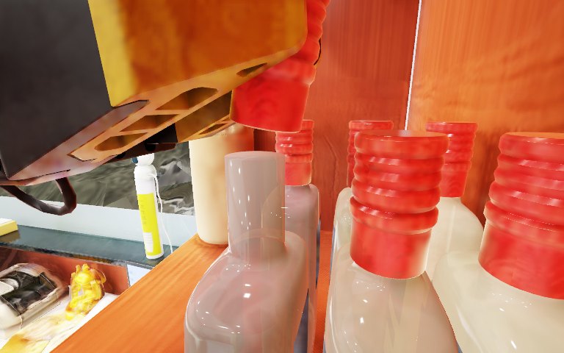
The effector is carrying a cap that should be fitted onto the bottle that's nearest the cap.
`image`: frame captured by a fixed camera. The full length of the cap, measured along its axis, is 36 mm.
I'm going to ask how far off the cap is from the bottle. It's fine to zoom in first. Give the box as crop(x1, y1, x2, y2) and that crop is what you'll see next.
crop(190, 30, 340, 180)
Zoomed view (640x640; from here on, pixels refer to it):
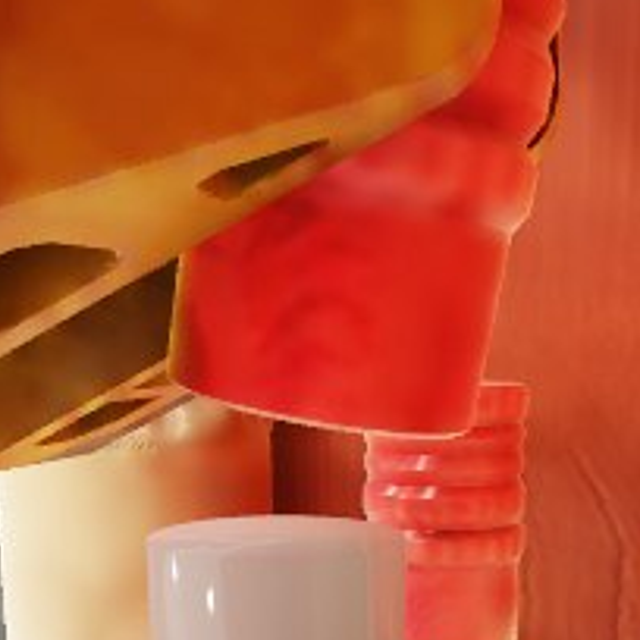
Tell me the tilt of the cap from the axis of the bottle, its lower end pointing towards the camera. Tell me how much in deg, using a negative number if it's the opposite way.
-4
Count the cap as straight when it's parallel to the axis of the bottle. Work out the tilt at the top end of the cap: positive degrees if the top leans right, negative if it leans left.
+10°
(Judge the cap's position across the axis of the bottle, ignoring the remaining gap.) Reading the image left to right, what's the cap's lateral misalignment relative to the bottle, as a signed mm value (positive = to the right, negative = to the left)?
+3.2 mm
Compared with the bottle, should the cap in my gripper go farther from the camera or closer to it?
It should go farther from the camera.
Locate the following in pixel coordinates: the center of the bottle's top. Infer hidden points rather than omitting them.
[277, 534]
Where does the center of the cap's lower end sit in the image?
[320, 407]
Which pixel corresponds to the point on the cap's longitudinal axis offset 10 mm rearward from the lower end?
[344, 253]
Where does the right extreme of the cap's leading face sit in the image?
[469, 432]
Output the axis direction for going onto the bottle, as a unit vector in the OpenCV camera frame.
[0.00, 0.97, 0.25]
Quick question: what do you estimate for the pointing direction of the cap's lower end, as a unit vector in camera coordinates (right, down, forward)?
[-0.18, 0.94, 0.30]
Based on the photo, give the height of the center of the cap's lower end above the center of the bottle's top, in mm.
9.1
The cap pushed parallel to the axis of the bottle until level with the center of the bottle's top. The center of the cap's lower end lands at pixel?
[322, 539]
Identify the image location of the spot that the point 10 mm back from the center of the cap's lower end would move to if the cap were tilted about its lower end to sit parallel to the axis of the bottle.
[317, 251]
